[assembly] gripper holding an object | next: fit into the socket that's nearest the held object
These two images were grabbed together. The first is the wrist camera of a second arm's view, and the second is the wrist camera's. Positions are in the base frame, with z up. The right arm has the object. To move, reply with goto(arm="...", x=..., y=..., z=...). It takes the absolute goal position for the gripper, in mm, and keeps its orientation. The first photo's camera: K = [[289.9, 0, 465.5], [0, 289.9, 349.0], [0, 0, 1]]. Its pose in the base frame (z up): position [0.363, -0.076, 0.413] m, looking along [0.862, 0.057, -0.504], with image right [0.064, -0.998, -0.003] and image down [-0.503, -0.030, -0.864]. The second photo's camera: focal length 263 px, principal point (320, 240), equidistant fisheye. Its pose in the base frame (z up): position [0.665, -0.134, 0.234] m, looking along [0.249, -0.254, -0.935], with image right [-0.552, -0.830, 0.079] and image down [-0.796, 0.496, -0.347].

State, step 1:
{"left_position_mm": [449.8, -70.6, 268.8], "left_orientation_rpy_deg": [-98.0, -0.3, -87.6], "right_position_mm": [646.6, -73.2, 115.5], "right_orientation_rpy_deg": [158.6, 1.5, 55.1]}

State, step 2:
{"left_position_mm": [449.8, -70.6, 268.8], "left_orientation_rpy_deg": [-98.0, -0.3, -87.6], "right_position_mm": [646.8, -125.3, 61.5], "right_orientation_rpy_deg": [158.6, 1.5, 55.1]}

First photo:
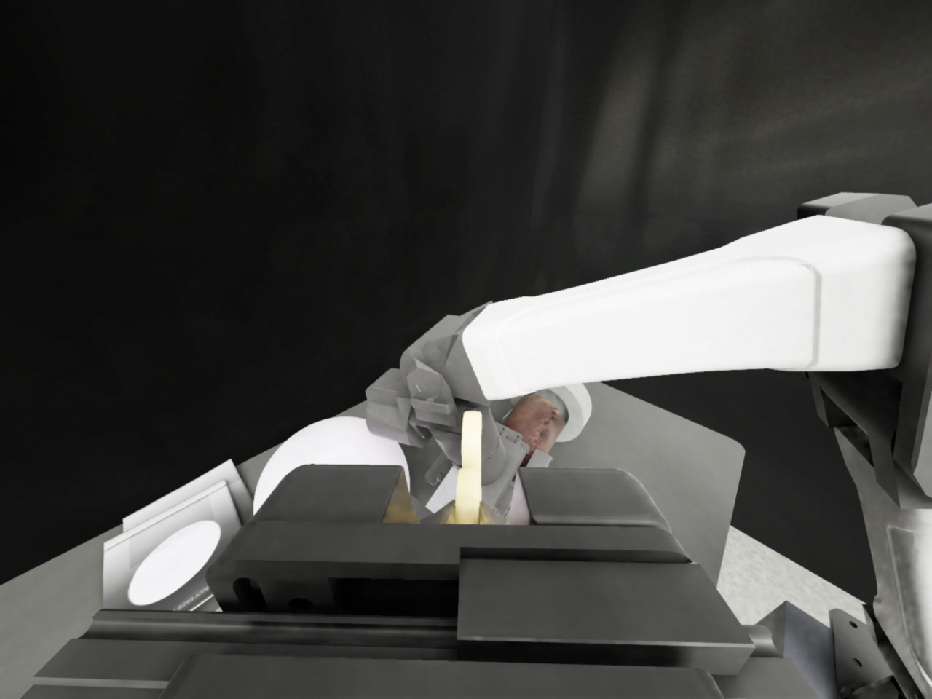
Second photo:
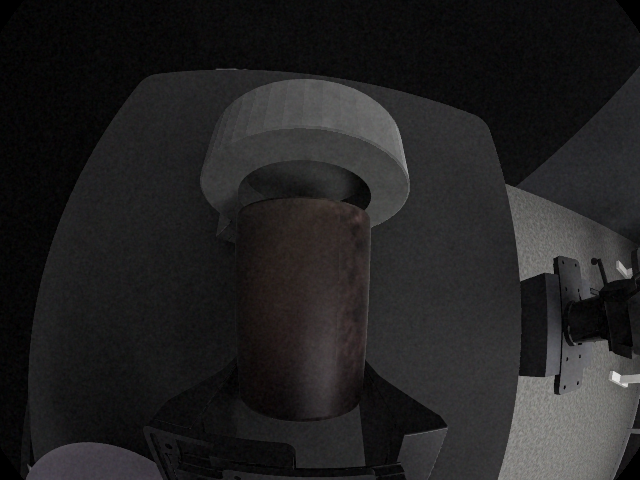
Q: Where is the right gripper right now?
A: [646.8, -125.3, 61.5]
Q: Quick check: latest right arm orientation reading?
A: [158.6, 1.5, 55.1]
